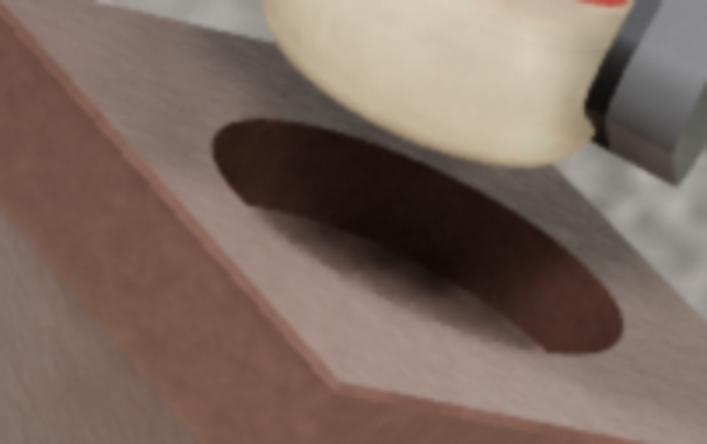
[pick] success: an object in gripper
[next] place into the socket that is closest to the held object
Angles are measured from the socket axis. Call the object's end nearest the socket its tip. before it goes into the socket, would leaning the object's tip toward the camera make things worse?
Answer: no

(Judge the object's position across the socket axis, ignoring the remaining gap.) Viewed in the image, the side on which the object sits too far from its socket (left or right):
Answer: Left

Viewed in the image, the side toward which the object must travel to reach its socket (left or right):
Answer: Right

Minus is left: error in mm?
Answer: -4.5 mm
